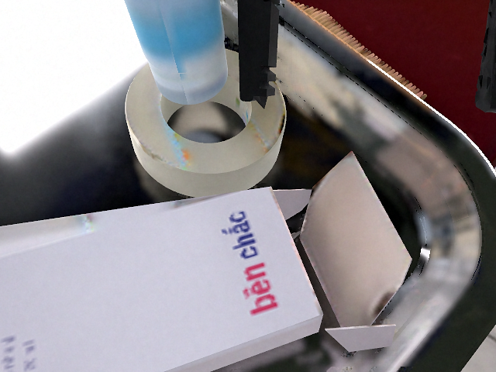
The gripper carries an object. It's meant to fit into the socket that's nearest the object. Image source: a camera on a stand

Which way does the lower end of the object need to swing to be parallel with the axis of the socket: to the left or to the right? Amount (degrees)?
6.6° left

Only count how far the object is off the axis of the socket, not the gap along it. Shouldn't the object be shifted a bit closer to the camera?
Yes

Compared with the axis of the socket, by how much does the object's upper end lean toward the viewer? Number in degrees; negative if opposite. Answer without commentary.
2.4

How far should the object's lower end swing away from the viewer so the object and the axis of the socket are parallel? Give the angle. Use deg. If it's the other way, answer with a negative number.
-2.4
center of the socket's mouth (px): (206, 105)
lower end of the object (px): (191, 74)
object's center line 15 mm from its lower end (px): (183, 39)
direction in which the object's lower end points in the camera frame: [0.05, 0.41, 0.91]
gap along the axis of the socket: 7 mm
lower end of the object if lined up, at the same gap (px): (206, 90)
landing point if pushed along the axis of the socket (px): (192, 89)
